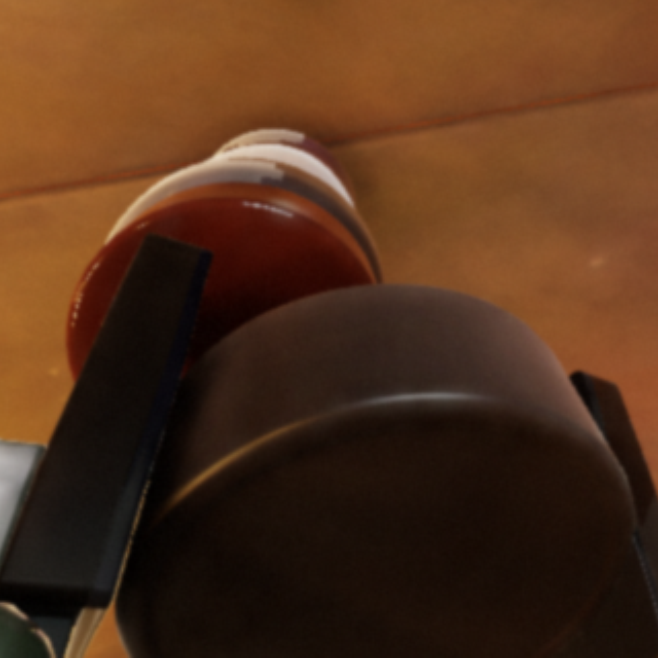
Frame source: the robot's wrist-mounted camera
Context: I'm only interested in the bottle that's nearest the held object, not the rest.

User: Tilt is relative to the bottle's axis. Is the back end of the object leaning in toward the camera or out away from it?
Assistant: away

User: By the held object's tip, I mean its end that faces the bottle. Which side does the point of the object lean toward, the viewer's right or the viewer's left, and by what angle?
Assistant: The viewer's left, 2.9°

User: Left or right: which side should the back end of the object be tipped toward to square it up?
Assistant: Left

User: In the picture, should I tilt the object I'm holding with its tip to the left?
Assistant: No

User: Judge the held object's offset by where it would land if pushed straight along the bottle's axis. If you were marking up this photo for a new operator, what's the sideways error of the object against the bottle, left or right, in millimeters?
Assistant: Right, 18.2 mm

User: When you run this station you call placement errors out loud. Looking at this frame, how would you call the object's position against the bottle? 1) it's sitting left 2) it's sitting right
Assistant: 2

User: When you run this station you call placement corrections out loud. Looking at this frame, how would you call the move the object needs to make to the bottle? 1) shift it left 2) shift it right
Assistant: 1

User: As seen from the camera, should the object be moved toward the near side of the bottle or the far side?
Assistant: near

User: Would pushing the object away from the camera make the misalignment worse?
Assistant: Yes

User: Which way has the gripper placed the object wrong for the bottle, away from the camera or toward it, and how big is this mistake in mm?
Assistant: Away from the camera, 7.3 mm.
